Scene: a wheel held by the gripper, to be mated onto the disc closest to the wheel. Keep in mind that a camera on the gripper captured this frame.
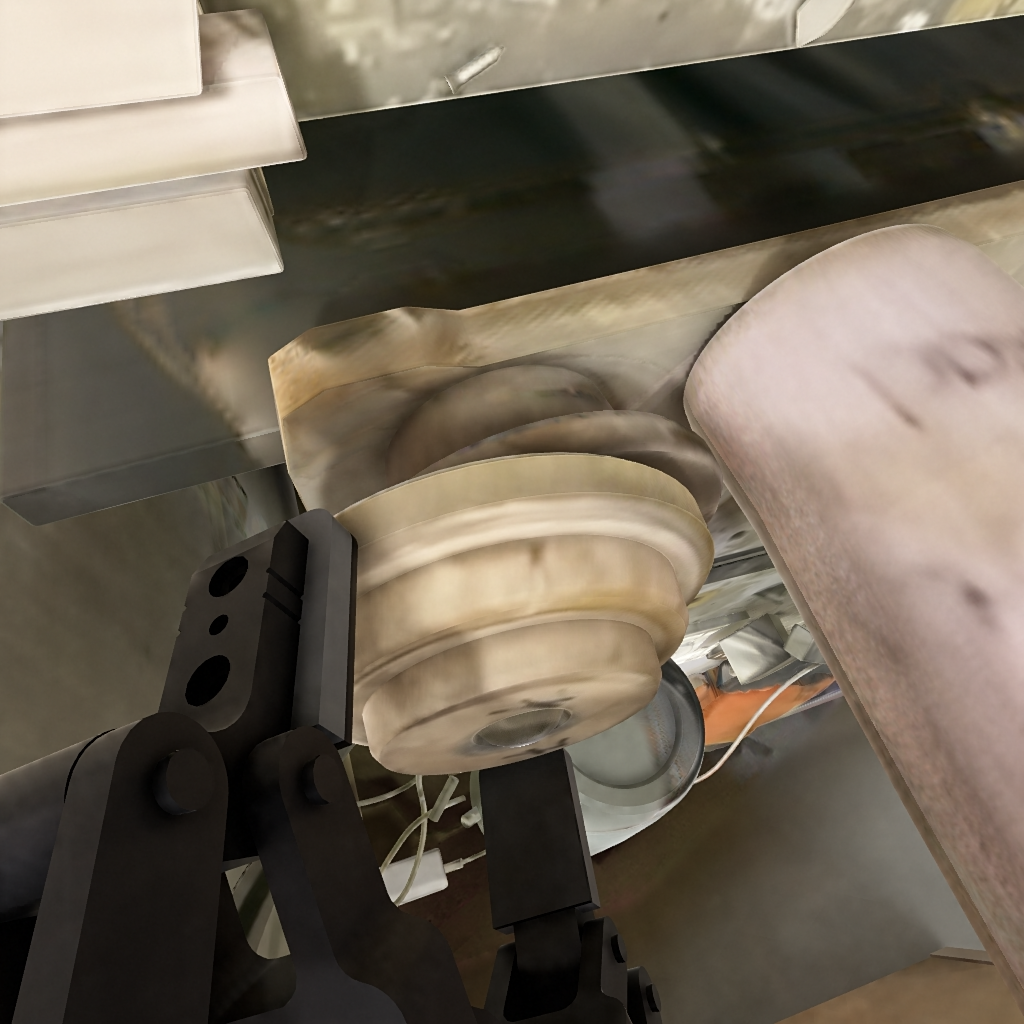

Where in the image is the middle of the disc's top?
[540, 568]

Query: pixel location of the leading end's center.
[486, 585]

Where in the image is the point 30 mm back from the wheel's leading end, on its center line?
[519, 719]

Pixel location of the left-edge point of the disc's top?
[355, 633]

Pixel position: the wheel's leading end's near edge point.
[433, 466]

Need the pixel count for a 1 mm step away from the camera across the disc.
1.5

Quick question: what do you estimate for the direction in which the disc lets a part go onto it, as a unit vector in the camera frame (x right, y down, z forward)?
[-0.31, -0.84, 0.45]

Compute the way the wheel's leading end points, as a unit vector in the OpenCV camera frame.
[-0.24, -0.82, 0.51]

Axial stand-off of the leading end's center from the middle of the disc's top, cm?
0.51 cm

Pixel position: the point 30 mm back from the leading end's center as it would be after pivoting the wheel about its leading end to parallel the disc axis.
[529, 718]

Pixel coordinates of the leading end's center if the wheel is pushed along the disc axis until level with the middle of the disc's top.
[479, 565]

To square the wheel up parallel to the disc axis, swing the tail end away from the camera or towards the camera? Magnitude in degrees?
away, 4 degrees

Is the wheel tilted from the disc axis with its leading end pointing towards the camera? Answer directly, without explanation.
no

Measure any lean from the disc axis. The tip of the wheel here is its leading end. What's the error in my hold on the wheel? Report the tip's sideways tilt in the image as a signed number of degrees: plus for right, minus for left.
3°

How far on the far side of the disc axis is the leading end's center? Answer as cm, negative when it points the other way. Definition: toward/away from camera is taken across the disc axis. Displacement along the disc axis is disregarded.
-1.39

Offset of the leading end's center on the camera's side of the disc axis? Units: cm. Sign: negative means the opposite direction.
1.39

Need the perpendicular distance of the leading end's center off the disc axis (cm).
1.91 cm

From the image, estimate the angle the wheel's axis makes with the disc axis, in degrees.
5 degrees
